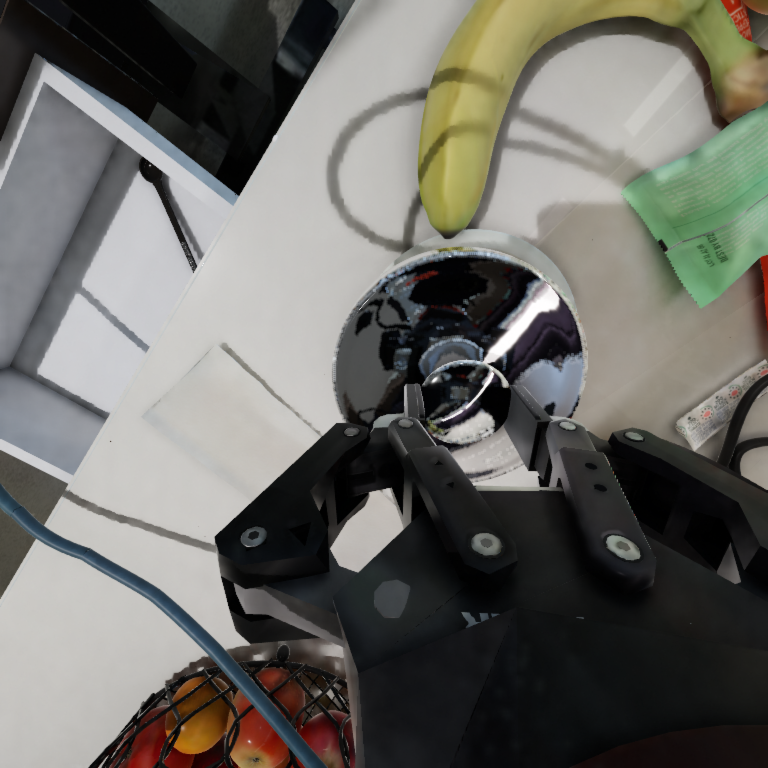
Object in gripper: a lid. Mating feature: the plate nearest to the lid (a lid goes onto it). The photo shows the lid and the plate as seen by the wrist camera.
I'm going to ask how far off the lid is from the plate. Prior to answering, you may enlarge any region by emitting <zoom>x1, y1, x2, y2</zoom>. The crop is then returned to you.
<zoom>130, 100, 570, 540</zoom>
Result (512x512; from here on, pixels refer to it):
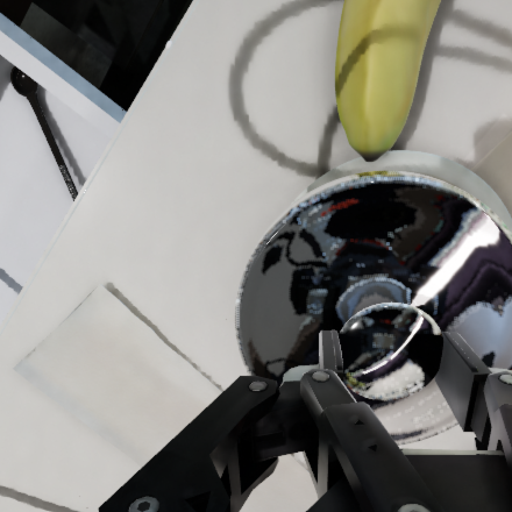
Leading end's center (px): (375, 317)
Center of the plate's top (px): (392, 293)
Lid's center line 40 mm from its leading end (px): (389, 356)
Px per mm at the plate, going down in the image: 1.7
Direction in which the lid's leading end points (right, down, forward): [0.04, -0.40, 0.91]
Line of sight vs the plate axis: 22°
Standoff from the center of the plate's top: 41.8 mm
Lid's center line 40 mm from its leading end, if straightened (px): (399, 350)
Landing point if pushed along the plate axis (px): (359, 294)
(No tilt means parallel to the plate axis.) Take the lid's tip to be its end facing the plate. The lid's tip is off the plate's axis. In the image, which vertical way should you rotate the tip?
Down
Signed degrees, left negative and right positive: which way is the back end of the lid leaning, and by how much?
-5°
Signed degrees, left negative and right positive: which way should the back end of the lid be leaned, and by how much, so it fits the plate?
+5°
